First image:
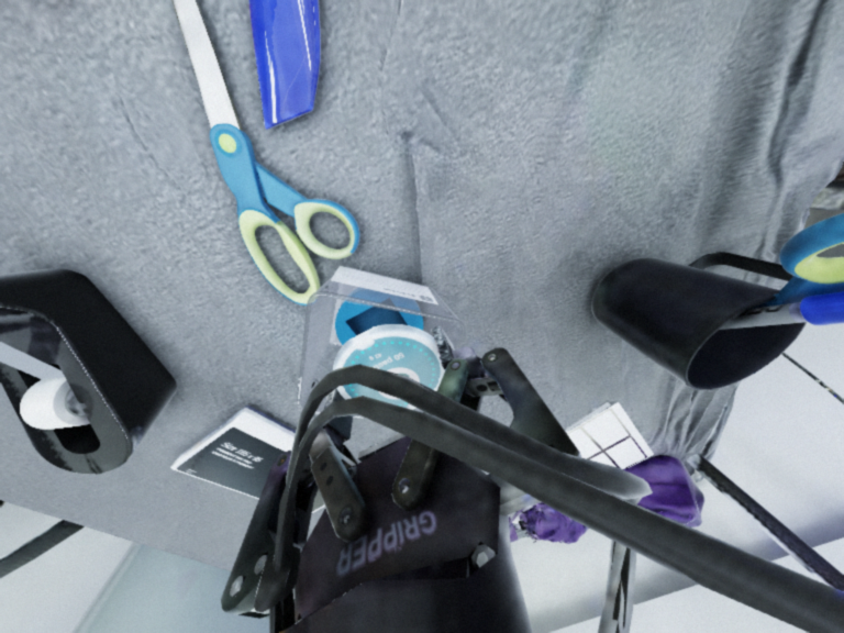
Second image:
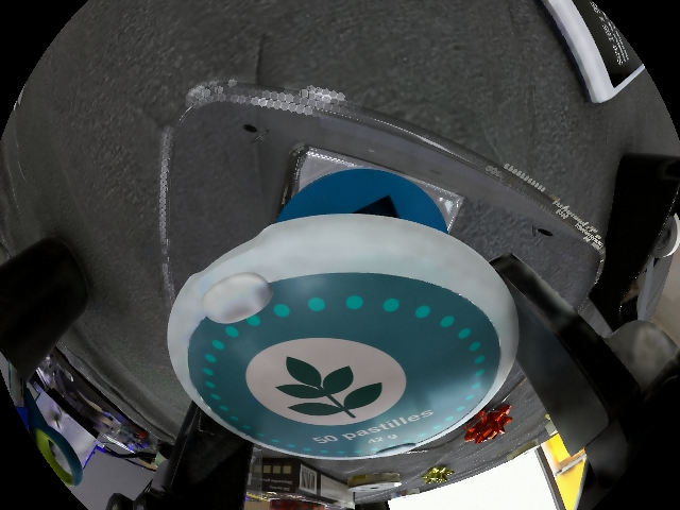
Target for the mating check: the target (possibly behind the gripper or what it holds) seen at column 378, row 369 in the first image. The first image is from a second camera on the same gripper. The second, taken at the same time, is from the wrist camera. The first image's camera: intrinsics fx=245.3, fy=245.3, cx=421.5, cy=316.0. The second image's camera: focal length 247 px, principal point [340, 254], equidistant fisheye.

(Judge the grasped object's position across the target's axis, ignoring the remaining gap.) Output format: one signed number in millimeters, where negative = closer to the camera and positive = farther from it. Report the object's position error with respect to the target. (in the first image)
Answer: 1
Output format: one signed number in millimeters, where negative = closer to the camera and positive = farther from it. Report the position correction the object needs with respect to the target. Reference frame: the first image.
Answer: -1
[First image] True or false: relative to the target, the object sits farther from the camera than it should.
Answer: True
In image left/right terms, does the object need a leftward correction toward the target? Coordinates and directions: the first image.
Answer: Yes
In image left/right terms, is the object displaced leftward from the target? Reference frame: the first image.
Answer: No
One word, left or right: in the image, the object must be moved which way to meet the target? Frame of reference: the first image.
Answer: left
